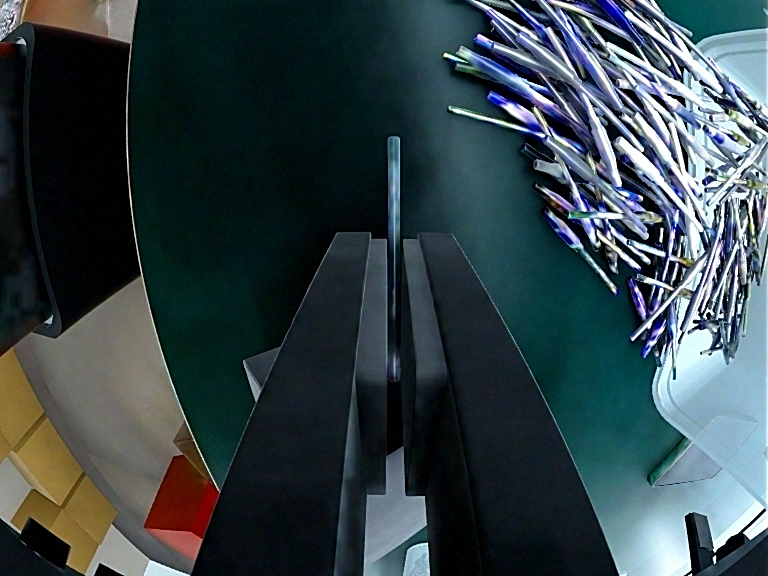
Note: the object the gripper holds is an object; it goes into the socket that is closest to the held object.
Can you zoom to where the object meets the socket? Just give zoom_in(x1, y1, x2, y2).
zoom_in(290, 220, 500, 430)
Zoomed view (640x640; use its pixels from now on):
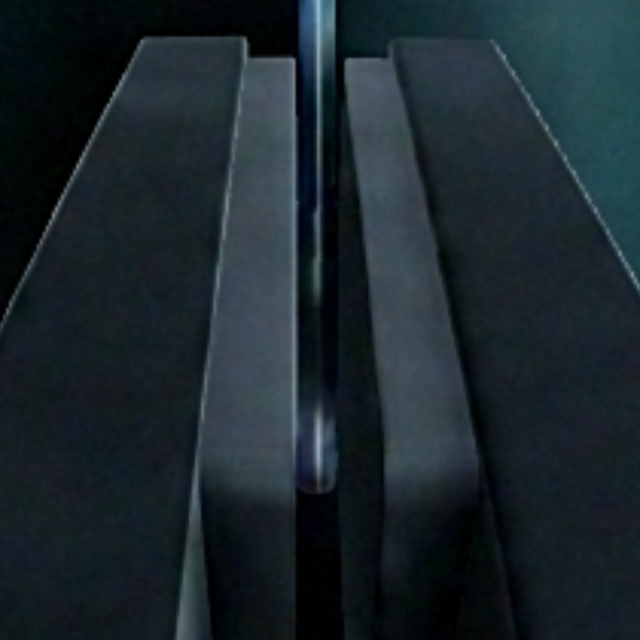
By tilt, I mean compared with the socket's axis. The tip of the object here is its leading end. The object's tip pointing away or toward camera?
toward
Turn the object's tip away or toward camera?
away
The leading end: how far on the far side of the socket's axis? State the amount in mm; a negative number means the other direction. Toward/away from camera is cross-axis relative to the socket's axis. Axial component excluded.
+7.3
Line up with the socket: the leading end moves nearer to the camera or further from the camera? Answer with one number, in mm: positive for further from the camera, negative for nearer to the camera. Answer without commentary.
-7.3
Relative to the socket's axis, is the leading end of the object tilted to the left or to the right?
left
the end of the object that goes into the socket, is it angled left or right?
left
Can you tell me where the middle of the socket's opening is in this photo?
(316, 572)
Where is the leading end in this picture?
(314, 485)
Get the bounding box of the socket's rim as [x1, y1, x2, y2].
[278, 547, 355, 599]
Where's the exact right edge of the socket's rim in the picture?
(356, 571)
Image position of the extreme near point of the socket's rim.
(317, 600)
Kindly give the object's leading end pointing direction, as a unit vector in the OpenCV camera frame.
[0.01, 0.96, 0.29]
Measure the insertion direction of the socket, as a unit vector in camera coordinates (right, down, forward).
[0.03, 0.91, 0.41]
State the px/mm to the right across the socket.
14.5
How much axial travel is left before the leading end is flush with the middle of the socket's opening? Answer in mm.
2.0 mm
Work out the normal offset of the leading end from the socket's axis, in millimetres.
7.3
